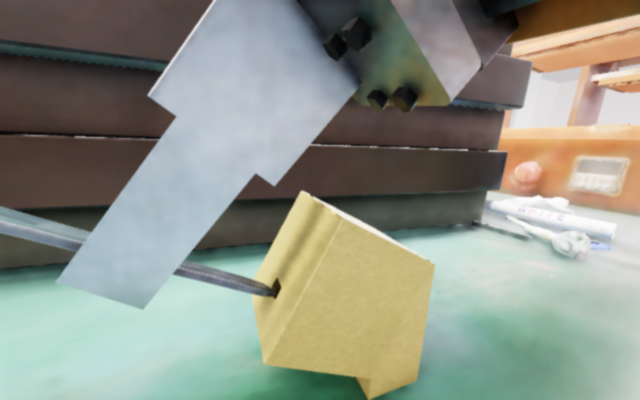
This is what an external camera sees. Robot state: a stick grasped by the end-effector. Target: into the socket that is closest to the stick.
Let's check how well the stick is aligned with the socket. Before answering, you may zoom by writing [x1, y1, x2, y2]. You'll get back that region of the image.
[190, 200, 340, 350]
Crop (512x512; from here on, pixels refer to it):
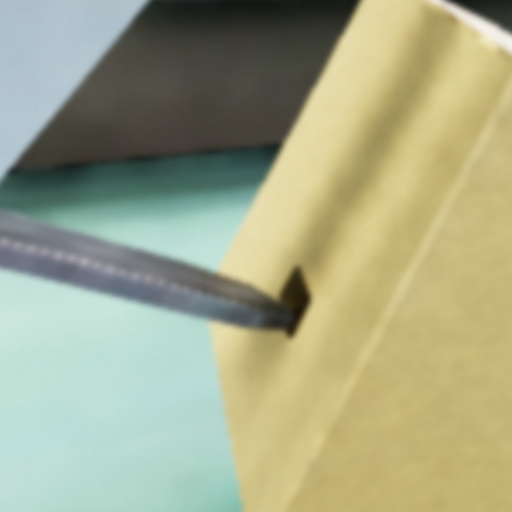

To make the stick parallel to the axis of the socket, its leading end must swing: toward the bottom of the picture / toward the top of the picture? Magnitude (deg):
down, 1 degree

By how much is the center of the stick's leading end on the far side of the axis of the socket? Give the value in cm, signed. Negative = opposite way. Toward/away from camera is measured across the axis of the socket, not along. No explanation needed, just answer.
-0.03

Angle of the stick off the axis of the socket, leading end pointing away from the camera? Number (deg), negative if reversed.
0

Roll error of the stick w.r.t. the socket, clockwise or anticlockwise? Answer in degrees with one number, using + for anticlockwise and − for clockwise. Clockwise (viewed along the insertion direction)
-1

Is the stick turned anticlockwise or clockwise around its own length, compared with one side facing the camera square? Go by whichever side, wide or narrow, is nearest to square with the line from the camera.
clockwise

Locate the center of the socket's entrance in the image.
(293, 300)

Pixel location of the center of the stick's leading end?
(289, 318)

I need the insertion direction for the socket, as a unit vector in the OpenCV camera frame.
[0.80, 0.42, 0.43]

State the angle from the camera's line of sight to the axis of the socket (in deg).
66 degrees

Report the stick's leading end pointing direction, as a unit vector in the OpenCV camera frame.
[0.80, 0.41, 0.43]

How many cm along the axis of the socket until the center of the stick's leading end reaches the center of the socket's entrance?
0.00 cm

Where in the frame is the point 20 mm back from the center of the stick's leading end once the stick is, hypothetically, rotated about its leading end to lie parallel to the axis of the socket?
(67, 256)

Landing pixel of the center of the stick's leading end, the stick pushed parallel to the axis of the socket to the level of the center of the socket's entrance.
(289, 318)

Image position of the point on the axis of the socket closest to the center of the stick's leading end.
(293, 300)
